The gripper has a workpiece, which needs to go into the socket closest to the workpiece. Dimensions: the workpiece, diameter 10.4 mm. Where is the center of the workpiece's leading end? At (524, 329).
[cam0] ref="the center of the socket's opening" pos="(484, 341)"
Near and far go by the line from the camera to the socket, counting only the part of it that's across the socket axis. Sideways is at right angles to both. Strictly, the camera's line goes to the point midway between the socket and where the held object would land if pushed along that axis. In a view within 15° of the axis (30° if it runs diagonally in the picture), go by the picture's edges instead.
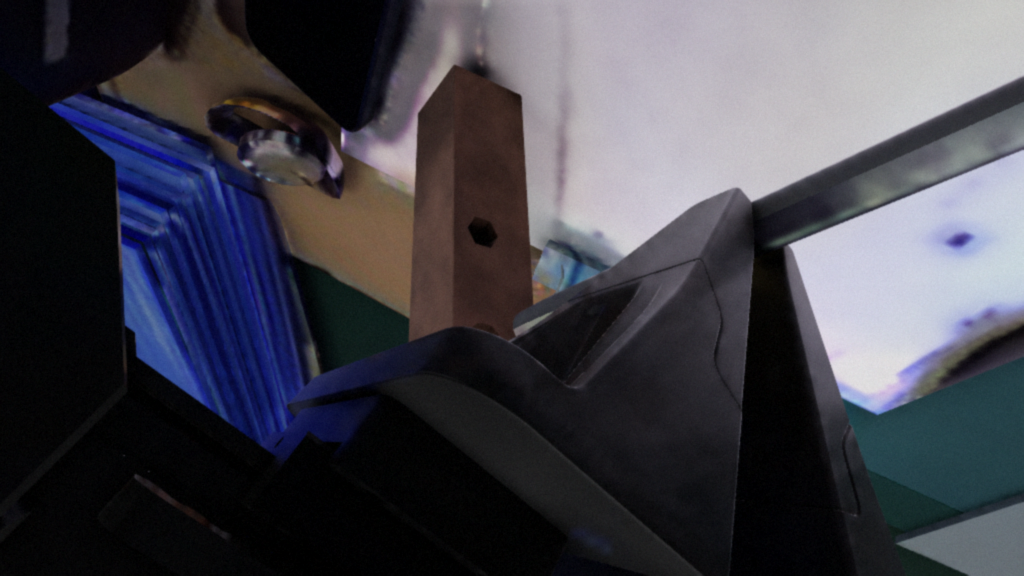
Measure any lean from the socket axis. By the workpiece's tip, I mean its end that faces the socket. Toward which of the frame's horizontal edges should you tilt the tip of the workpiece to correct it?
Toward the bottom edge
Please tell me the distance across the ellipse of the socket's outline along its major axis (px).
39 px
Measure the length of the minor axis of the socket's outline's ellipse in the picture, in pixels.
31 px
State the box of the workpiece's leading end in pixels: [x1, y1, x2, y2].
[510, 312, 538, 346]
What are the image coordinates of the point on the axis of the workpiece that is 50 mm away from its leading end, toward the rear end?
(671, 265)
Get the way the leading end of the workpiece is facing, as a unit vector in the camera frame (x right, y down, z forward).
[-0.58, 0.31, 0.75]
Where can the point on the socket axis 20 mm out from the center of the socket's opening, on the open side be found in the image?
(524, 319)
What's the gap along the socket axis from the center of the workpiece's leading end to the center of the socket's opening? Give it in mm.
17.6 mm
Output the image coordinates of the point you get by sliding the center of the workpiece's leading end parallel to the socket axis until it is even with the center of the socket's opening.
(490, 348)
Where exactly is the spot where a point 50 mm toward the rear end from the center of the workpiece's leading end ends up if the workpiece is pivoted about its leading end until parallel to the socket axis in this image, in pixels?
(665, 253)
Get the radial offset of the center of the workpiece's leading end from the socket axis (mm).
2.5 mm
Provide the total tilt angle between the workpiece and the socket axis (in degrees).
3 deg
